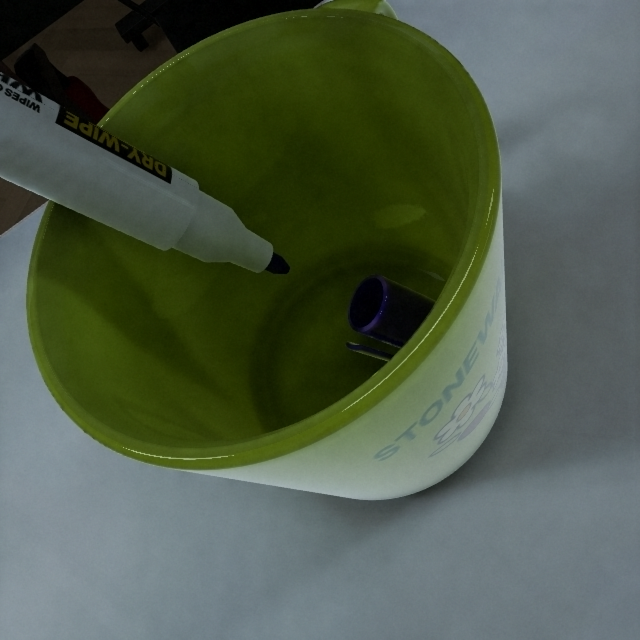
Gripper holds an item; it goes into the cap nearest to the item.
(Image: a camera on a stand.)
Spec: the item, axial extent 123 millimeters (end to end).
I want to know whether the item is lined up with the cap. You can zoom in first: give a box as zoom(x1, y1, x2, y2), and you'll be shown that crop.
zoom(110, 130, 440, 460)
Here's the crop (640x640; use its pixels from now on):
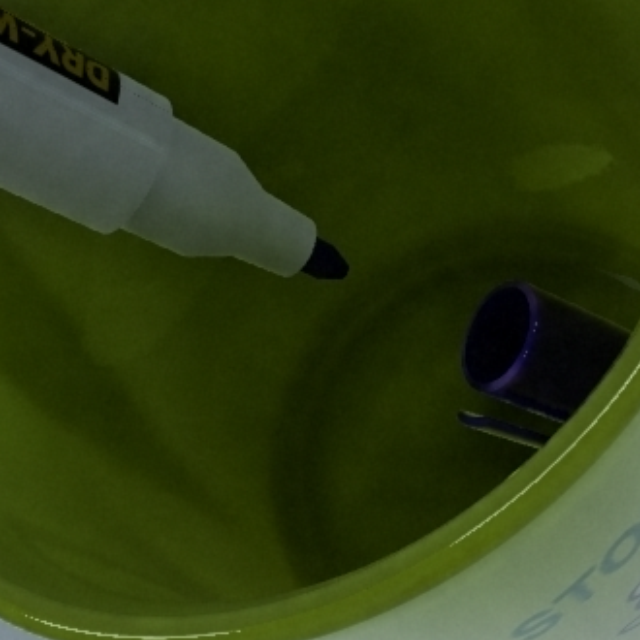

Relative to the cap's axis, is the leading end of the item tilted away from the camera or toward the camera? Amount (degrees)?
Away, 8 deg

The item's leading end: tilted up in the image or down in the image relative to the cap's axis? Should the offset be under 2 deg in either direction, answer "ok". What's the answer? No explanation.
Down

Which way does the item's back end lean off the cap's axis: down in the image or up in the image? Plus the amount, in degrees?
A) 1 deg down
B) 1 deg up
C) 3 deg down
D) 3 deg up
D
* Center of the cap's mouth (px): (496, 334)
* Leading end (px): (346, 272)
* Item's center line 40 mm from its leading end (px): (22, 110)
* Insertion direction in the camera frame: [0.82, 0.31, 0.49]
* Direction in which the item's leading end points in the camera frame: [0.73, 0.32, 0.61]
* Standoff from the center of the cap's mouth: 23.0 mm
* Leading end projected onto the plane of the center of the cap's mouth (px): (497, 335)
